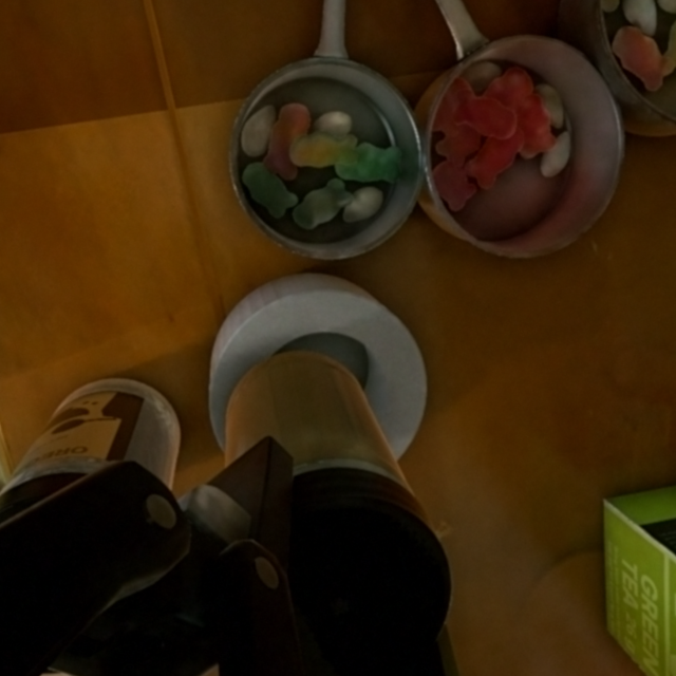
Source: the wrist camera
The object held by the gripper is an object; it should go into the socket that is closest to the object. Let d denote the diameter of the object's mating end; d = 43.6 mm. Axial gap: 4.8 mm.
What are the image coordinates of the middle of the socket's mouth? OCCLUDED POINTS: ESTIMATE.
[322, 397]

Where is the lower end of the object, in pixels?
[297, 414]

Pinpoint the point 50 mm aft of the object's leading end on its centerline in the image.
[315, 497]

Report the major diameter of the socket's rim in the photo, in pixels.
137 px

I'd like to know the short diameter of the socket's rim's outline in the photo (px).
126 px

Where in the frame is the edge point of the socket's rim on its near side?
[299, 336]

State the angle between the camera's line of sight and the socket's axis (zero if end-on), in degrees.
21 degrees

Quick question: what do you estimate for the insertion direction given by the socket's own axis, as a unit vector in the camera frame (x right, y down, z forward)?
[-0.24, -0.19, 0.95]

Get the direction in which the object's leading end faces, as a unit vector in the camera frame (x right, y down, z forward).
[-0.21, -0.23, 0.95]

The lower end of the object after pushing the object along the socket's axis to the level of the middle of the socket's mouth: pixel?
[295, 409]

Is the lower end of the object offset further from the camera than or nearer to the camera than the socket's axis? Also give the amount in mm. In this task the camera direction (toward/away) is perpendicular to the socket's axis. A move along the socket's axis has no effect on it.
Further, 0.3 mm

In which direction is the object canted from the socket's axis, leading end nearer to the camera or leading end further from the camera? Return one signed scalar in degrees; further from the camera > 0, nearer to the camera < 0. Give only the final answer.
-2

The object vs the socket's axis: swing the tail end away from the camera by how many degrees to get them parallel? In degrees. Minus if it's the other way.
-2

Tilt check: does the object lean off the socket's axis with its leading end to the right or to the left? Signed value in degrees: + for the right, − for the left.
2

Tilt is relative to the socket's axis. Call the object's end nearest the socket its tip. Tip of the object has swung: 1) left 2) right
2
